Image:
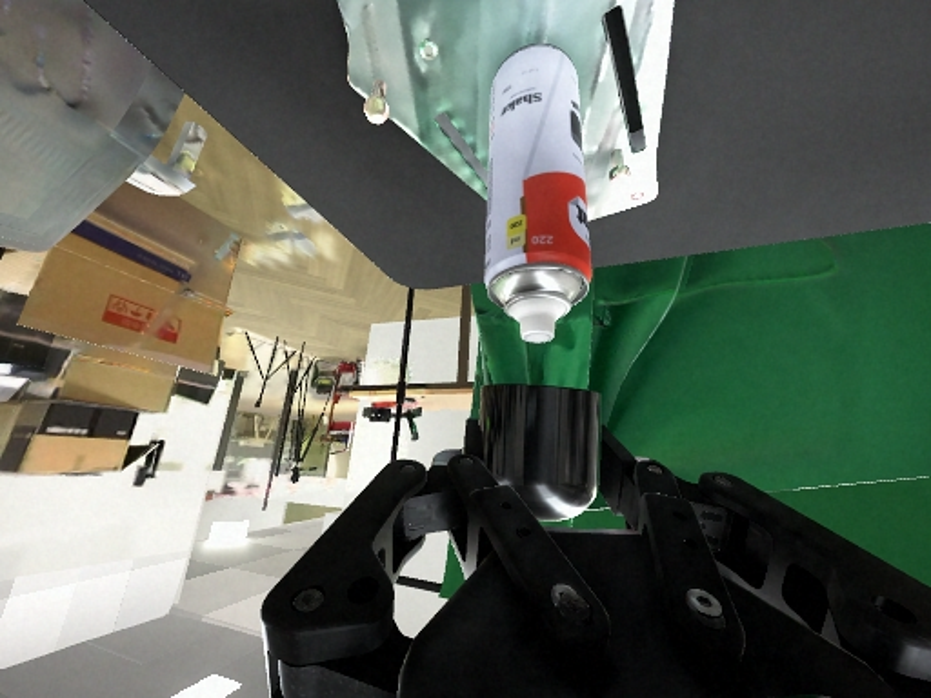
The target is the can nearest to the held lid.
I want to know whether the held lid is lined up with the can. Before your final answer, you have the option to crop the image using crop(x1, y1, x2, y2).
crop(360, 280, 640, 560)
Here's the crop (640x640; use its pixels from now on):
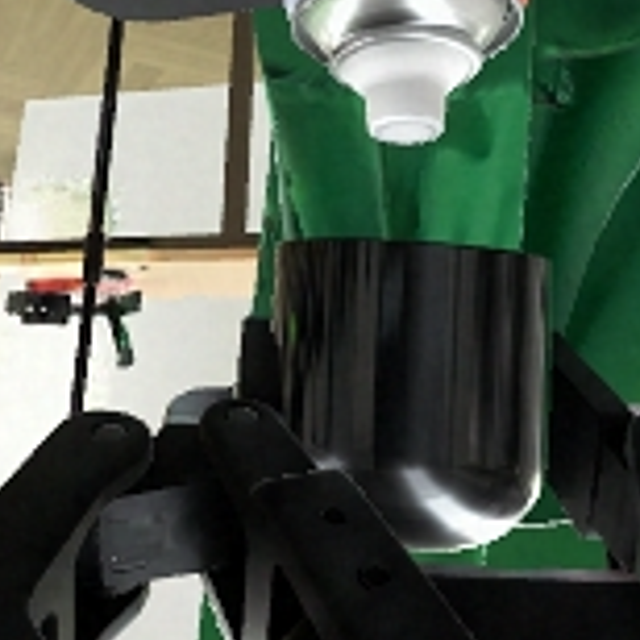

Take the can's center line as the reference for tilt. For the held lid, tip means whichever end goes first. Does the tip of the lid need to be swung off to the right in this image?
No.

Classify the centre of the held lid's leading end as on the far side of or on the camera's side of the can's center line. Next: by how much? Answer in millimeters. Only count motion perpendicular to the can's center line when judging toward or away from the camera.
Hard to tell from this view: somewhere between 7.0 mm to the camera's side and 4.0 mm to the far side. I'd look again from closer, or from another side.

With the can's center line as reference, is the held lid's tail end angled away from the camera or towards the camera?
Away

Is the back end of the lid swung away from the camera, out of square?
Yes

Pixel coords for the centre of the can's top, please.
[405, 133]

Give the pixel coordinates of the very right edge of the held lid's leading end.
[550, 262]

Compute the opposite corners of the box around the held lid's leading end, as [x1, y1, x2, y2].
[276, 237, 552, 266]

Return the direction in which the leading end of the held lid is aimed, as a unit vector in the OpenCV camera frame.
[0.08, -0.98, 0.19]

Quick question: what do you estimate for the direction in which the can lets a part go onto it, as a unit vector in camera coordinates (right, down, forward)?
[0.05, -0.95, 0.30]

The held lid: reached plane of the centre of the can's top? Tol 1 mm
No

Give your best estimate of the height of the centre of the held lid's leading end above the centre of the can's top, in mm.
25.7

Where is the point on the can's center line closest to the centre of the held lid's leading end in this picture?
[407, 253]

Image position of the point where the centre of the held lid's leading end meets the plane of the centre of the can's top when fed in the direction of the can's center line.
[407, 132]
